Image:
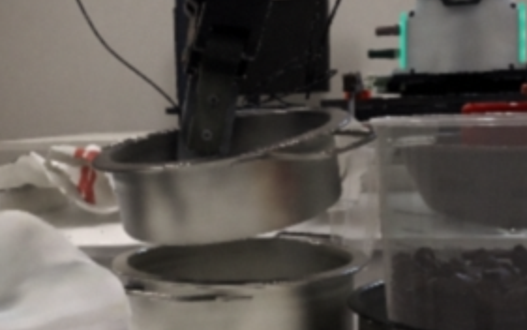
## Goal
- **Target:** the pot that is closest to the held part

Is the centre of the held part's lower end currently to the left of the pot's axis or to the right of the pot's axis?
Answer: left
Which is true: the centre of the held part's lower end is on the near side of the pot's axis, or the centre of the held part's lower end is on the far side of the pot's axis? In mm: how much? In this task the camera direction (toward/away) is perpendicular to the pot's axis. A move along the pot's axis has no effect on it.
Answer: Can't tell exactly from this view: probably between 13 mm to the near side and 4 mm to the far side. A closer look or another angle would help.
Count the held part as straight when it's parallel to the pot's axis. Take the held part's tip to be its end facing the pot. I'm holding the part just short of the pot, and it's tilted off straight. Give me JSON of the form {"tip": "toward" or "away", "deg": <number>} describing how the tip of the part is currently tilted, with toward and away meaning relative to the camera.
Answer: {"tip": "away", "deg": 7}
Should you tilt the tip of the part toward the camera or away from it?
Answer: toward
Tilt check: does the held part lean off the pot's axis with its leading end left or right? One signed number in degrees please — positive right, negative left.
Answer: +9
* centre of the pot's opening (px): (238, 256)
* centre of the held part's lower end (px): (232, 211)
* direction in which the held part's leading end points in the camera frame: [0.19, 0.95, 0.23]
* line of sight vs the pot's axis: 79°
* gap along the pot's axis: 17 mm
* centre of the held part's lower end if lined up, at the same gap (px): (237, 211)
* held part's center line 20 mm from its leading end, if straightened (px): (231, 159)
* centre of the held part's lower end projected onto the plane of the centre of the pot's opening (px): (233, 255)
